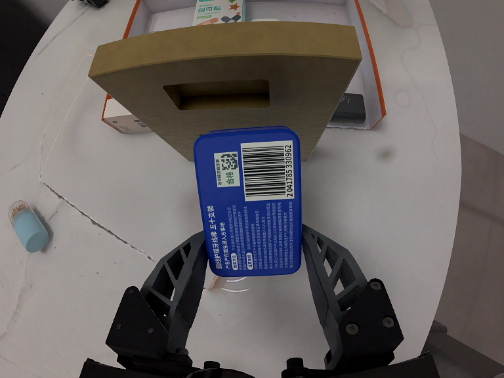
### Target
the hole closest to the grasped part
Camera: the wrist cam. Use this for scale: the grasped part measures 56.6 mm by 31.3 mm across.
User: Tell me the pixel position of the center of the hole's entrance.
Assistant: (218, 96)
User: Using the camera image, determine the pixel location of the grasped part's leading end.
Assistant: (246, 128)
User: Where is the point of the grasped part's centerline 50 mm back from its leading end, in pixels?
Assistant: (252, 212)
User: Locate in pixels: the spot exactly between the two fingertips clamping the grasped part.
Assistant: (254, 233)
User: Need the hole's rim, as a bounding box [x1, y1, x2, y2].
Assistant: [160, 79, 269, 110]
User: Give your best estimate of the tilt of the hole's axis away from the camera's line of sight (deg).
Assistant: 61.3°
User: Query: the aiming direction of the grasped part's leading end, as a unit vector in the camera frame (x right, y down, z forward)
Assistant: [-0.07, -0.96, -0.28]
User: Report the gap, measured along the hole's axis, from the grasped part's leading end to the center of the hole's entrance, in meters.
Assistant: 0.017 m
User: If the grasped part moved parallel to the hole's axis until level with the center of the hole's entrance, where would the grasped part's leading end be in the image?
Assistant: (247, 101)
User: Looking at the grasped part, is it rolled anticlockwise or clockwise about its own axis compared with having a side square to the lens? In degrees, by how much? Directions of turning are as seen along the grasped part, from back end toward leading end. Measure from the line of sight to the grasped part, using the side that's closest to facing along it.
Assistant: anticlockwise, 3.7°
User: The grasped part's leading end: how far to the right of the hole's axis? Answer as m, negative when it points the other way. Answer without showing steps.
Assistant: 0.016
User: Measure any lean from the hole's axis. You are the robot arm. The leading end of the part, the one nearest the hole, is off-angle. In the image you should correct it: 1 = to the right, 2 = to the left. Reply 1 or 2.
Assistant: 1
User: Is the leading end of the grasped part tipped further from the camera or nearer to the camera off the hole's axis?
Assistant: nearer
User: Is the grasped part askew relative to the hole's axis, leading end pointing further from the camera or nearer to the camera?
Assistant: nearer
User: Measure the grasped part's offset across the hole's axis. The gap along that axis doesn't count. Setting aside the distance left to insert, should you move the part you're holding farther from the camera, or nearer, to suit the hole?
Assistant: Nearer
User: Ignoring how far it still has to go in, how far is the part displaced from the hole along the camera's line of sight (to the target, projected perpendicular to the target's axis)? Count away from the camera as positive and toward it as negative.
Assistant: +5 mm
